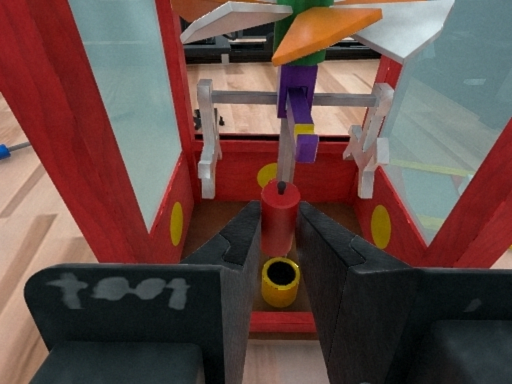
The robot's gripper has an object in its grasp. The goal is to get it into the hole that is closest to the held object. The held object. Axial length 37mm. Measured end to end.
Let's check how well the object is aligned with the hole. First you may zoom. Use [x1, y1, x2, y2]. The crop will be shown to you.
[190, 90, 410, 310]
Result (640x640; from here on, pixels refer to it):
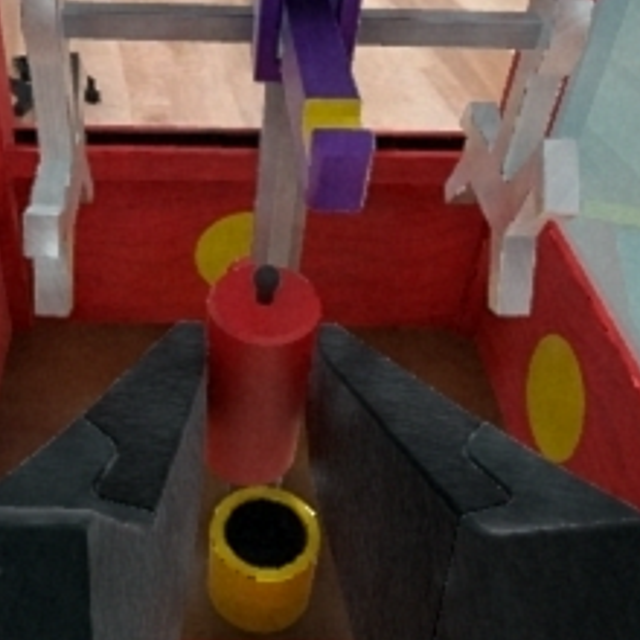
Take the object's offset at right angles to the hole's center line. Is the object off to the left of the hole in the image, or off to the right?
It's off to the left.
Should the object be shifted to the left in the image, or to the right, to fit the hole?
It should be shifted to the right.
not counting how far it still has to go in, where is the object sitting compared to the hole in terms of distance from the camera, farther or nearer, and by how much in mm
nearer, 8 mm
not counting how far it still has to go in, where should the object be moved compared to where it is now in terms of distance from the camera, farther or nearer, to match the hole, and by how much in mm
farther, 8 mm
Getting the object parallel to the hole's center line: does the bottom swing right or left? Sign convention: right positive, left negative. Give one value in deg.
+1
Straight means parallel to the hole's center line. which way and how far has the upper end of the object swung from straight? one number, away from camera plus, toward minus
-5°
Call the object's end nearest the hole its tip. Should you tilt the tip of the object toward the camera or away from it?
toward
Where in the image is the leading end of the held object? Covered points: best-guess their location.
(247, 448)
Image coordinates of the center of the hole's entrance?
(265, 531)
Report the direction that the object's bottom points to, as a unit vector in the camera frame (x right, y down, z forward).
[-0.02, 0.71, 0.71]
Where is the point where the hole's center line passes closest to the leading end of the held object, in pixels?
(280, 412)
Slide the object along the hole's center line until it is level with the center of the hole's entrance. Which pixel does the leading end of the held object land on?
(236, 566)
